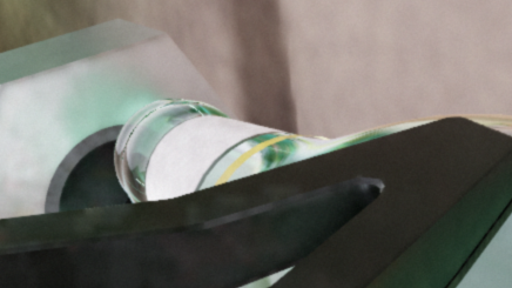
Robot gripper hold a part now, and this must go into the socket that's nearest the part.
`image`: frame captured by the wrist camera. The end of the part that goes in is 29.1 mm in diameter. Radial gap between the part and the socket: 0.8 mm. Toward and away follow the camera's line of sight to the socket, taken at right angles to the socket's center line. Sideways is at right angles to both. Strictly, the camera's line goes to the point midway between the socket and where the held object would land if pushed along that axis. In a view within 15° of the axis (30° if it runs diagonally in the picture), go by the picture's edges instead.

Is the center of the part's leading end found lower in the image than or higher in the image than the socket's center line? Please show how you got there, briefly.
Leading end at x=164, y=151, socket at x=118, y=200
Gap along the axis ≈ 6.5 mm
Pushed straight in, it lands at x=151, y=144
Its miss has a component of 64.8 px toward the top of the picture
Scale that way ≈ 4.17 px/mm
Offset = 64.8 / 4.17 = 15.5 mm
Answer: Higher
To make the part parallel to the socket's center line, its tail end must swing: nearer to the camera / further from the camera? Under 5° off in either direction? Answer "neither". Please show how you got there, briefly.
If it were straight, the part would be seen about 34° from end-on
It's seen about 25° from end-on
Its tail end leans 34 - 25 = 9° nearer to the camera, so its leading end points further from the camera
Answer: Further
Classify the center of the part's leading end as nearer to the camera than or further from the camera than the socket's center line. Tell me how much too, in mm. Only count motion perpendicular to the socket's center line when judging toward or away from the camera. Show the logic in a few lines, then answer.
Leading end at x=164, y=151, socket at x=118, y=200
Gap along the axis ≈ 6.5 mm
Pushed straight in, it lands at x=151, y=144
Its miss has a component of 0.9 px further from the camera
Scale that way ≈ 3.5 px/mm
Offset = 0.9 / 3.5 = 0.3 mm
Answer: Further, 0.3 mm
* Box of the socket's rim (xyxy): [59, 138, 174, 261]
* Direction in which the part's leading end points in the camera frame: [-0.48, -0.20, 0.85]
